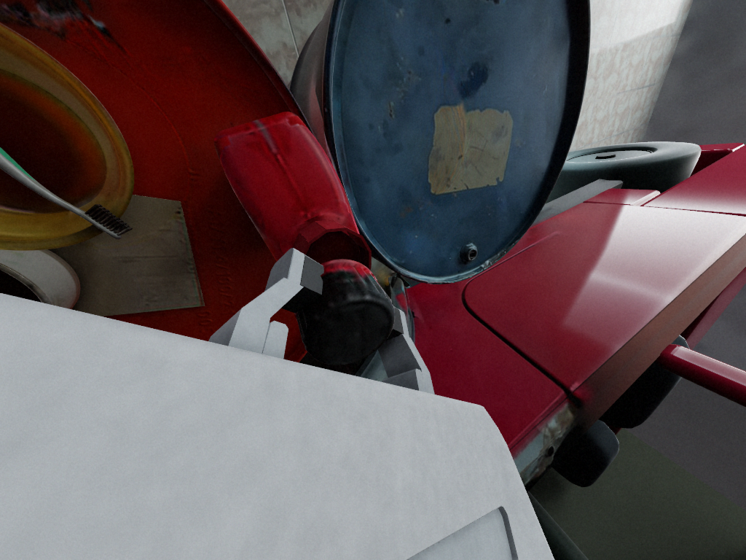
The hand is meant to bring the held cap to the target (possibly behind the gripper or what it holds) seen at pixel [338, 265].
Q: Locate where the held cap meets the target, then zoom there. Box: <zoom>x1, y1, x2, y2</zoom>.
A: <zoom>230, 170, 450, 390</zoom>
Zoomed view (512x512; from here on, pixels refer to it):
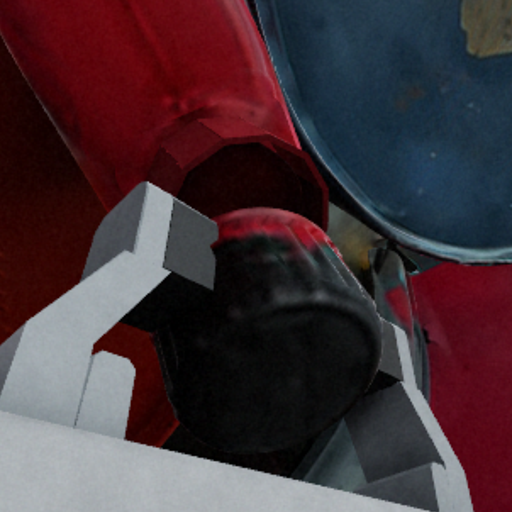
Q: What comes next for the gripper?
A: Swing the held cap's back end 4° right and 5° up in the image, pivoting on its leading end. Shift the held cap 3 mm right and 16 mm up in the image. Then guide it straight on.
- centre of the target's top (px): (252, 221)
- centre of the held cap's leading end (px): (250, 298)
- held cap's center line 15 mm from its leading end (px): (269, 339)
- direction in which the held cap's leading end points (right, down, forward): [-0.39, -0.48, 0.79]
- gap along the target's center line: 5 mm
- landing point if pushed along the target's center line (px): (243, 289)
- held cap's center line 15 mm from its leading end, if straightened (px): (274, 332)
